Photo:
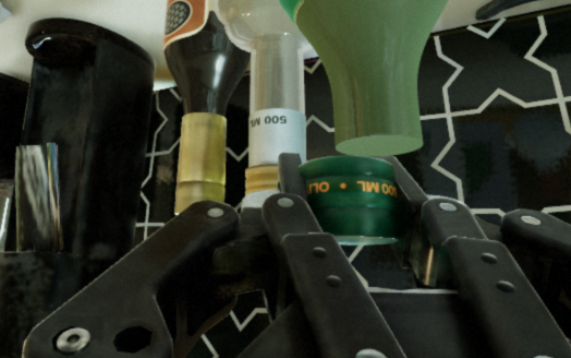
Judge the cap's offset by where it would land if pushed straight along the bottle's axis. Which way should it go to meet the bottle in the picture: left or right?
Right
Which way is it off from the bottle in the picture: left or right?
Left
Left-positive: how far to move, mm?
-10.6 mm
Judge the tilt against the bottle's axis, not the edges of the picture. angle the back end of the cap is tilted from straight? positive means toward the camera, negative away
+2°
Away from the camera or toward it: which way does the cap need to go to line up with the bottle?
toward
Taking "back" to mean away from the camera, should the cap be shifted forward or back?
forward
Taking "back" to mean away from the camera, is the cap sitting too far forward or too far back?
too far back
